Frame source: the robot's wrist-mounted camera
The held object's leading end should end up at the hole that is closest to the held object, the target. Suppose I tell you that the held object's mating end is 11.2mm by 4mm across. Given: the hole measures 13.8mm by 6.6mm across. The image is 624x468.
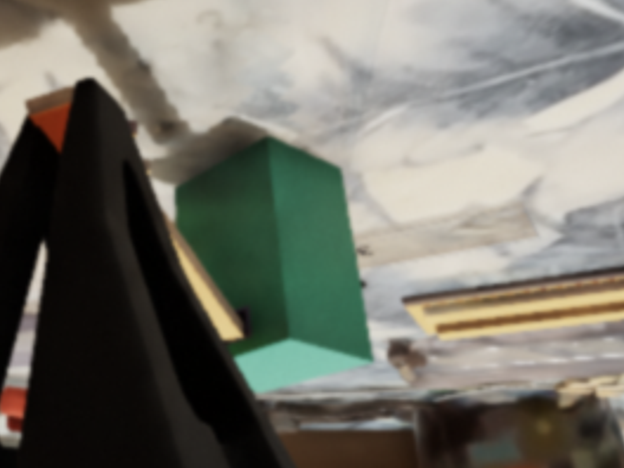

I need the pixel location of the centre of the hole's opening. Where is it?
(227, 328)

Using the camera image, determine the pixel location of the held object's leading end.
(221, 333)

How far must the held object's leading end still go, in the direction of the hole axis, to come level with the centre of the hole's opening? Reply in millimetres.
3.1 mm

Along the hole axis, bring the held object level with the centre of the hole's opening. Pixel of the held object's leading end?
(230, 335)

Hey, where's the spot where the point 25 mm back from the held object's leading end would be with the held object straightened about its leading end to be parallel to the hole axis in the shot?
(144, 312)

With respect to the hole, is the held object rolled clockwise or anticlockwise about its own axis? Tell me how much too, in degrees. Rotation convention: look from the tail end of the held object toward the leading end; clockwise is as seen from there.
anticlockwise, 3°

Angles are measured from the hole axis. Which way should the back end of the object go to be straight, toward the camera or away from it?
Away from the camera, by 23°.

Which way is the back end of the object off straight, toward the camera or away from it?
Toward the camera, by 23°.

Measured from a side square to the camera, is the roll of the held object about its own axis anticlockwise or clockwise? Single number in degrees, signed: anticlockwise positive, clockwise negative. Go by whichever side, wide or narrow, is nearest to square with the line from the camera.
-33

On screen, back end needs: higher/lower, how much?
Lower, 18°

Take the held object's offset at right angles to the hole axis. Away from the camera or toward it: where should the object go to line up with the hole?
Away from it

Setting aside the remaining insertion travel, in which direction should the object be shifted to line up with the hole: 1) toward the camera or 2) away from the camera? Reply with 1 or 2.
2

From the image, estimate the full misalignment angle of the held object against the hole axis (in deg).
29°
